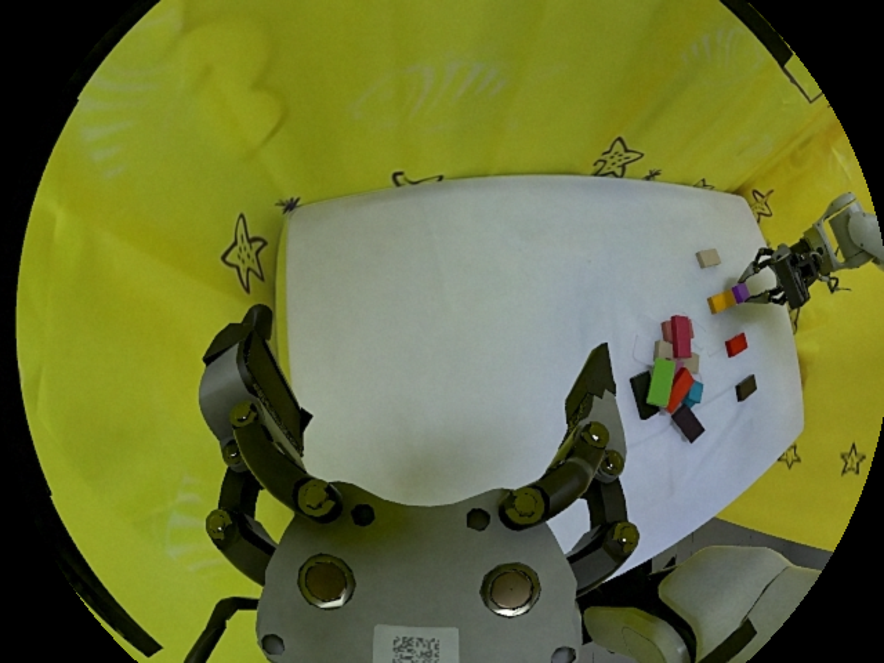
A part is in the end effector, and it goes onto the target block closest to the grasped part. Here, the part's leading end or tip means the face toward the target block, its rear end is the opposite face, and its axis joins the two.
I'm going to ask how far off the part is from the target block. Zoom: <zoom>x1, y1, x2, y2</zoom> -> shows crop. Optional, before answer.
<zoom>660, 230, 800, 370</zoom>
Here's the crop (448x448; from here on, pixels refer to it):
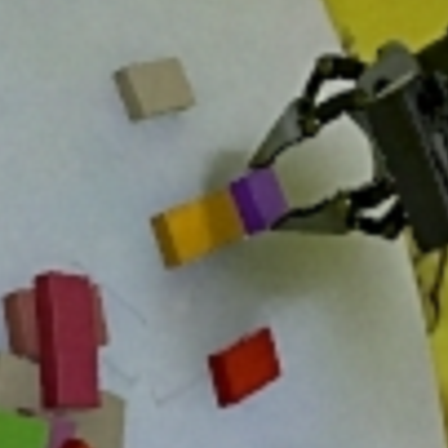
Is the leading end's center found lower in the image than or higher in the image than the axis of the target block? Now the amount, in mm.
Unclear from this view: somewhere between 10 mm higher and 1 mm lower. I'd look again from closer, or from another side.
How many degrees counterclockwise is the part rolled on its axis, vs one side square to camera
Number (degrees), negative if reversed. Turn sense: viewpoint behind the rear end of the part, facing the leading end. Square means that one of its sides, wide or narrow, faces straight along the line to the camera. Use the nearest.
3
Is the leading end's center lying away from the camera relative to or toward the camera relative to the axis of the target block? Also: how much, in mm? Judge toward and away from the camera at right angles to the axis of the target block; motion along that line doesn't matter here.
Can't tell exactly from this view: somewhere between 10 mm away and 30 mm away. A closer look or another angle would help.
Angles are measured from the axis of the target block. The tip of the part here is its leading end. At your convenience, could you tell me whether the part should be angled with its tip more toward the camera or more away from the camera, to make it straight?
Away
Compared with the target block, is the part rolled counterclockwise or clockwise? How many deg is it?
Counterclockwise, 4°
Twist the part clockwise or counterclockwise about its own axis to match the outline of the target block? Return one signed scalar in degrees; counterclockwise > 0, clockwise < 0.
-4
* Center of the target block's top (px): (212, 222)
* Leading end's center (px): (250, 201)
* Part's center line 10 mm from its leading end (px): (264, 194)
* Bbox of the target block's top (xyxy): [163, 182, 255, 265]
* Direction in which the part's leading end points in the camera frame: [-0.23, 0.28, 0.93]
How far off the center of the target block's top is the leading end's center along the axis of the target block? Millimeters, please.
Can't tell exactly at this size: probably 0 to 55 mm. A closer look would settle it.
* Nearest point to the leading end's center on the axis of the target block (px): (237, 211)
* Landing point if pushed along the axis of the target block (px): (226, 211)
